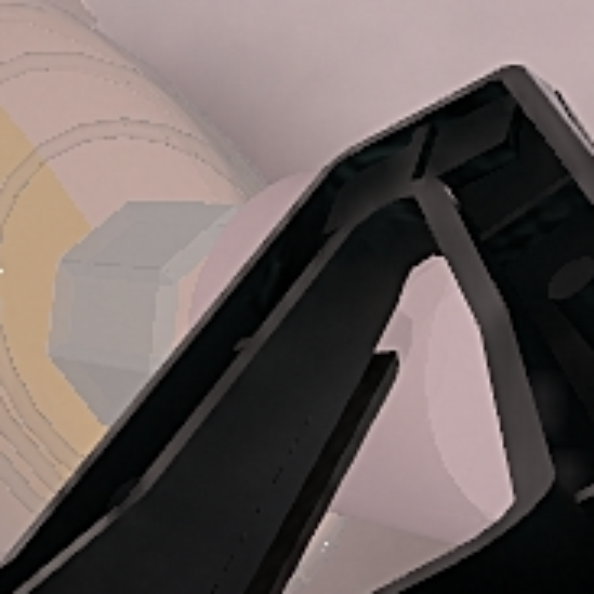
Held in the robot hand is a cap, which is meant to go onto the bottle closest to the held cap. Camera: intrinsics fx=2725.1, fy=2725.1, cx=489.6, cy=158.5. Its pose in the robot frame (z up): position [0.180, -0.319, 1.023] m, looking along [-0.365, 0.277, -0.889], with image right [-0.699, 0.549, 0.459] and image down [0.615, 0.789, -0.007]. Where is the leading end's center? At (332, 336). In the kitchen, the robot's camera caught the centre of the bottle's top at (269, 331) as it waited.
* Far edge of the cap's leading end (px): (467, 353)
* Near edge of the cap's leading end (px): (187, 318)
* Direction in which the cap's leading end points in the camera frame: [-0.61, -0.02, 0.80]
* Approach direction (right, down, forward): [-0.46, 0.01, 0.89]
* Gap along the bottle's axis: 4.2 mm
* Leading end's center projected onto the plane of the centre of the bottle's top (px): (305, 333)

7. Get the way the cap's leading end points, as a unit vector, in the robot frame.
[0.12, -0.13, -0.98]

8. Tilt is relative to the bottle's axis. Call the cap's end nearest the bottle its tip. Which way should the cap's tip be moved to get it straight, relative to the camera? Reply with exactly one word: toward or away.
away

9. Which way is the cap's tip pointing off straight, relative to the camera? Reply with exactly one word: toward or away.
toward

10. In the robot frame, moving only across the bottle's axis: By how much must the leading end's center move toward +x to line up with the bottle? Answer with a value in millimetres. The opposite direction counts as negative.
1.8

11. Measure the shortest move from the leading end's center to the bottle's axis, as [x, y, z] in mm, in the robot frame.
[1.8, -1.7, 0.0]

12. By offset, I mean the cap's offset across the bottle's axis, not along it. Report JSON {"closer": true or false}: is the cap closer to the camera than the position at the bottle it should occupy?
{"closer": false}

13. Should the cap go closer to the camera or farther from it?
Closer
